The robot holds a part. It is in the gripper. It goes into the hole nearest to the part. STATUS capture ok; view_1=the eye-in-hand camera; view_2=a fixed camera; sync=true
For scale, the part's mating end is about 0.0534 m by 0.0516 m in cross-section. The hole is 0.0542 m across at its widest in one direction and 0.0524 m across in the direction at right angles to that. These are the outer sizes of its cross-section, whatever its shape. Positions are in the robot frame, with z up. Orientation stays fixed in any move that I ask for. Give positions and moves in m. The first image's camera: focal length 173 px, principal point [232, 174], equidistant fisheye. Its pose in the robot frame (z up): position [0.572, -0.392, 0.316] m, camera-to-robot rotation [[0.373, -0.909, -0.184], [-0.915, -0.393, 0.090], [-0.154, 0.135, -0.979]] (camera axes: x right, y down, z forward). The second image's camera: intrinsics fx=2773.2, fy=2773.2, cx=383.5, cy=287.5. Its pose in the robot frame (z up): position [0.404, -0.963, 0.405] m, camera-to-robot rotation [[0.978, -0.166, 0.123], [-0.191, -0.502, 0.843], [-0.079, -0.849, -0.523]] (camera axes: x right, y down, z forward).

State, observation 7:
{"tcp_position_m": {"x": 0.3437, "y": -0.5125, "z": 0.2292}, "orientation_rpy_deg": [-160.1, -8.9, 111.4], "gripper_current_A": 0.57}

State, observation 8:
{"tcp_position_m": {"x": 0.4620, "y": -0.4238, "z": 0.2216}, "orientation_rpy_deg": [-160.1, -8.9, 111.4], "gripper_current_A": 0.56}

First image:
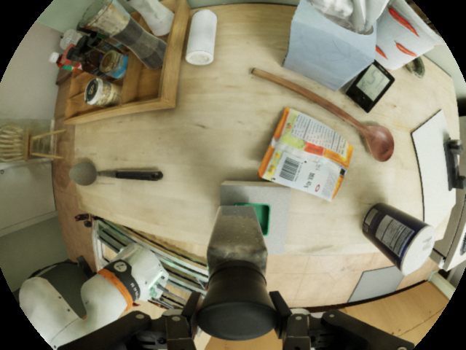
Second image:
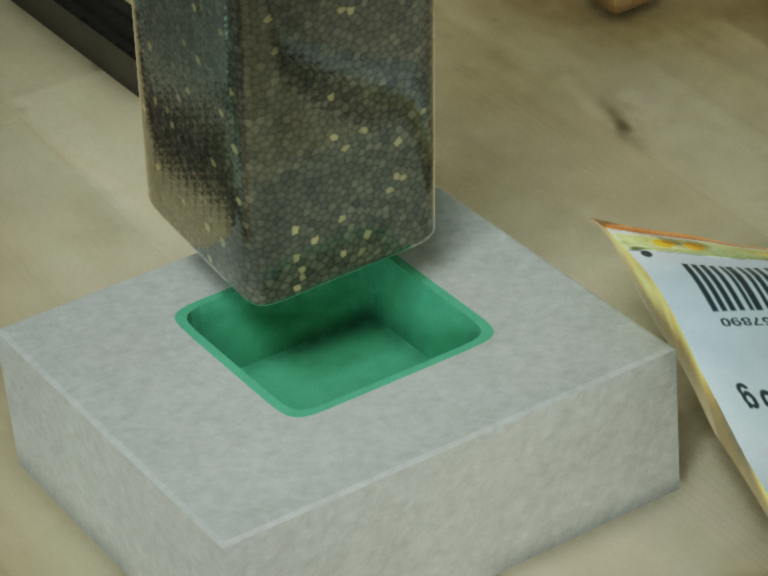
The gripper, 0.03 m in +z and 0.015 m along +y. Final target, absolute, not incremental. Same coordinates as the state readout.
{"x": 0.4620, "y": -0.4088, "z": 0.2516}

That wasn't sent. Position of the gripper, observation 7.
{"x": 0.3437, "y": -0.5125, "z": 0.2292}

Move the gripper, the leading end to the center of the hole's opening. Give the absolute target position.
{"x": 0.4666, "y": -0.4451, "z": 0.2048}
